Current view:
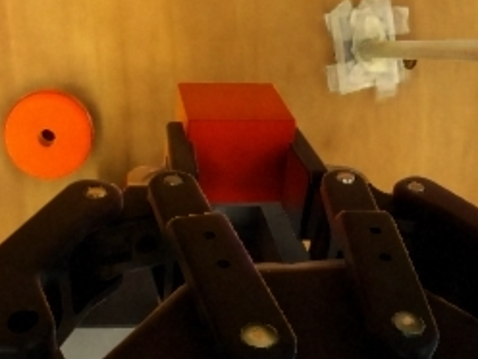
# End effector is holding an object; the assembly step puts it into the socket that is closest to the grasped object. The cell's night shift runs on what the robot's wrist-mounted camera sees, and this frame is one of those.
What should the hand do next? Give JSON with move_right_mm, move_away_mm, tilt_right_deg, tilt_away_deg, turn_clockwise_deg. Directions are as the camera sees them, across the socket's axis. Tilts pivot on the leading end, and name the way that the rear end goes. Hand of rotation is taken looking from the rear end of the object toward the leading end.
{"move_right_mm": 0.0, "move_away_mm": -10.3, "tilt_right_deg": 0, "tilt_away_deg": 0, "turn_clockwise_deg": -2}
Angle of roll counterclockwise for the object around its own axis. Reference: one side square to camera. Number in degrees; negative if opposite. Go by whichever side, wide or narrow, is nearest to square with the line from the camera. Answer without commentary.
12
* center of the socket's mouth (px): (221, 236)
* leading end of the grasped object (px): (227, 177)
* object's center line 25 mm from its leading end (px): (233, 108)
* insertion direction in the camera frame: [0.01, 0.91, 0.43]
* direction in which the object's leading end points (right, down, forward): [0.01, 0.91, 0.42]
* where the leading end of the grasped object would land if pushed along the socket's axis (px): (223, 219)
